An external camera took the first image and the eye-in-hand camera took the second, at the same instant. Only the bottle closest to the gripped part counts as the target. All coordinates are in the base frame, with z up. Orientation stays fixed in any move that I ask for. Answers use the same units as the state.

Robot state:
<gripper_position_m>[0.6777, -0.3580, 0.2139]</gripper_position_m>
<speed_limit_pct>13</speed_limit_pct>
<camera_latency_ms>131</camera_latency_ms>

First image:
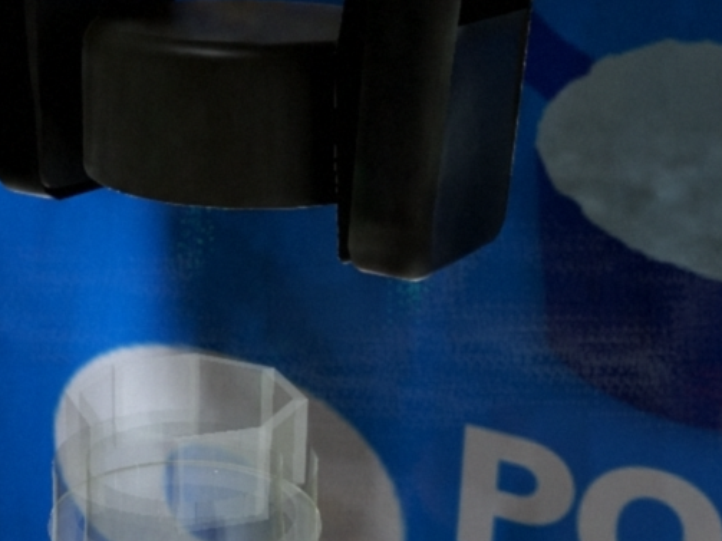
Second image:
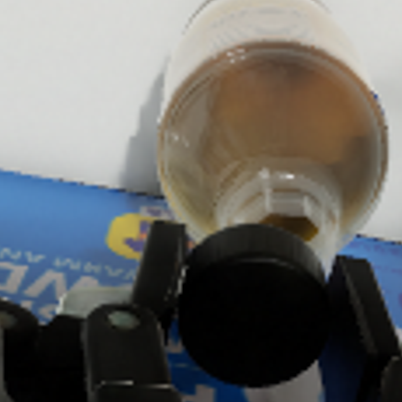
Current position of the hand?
[0.6777, -0.3580, 0.2139]
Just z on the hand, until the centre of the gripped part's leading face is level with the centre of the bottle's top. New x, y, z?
[0.6777, -0.3580, 0.1883]
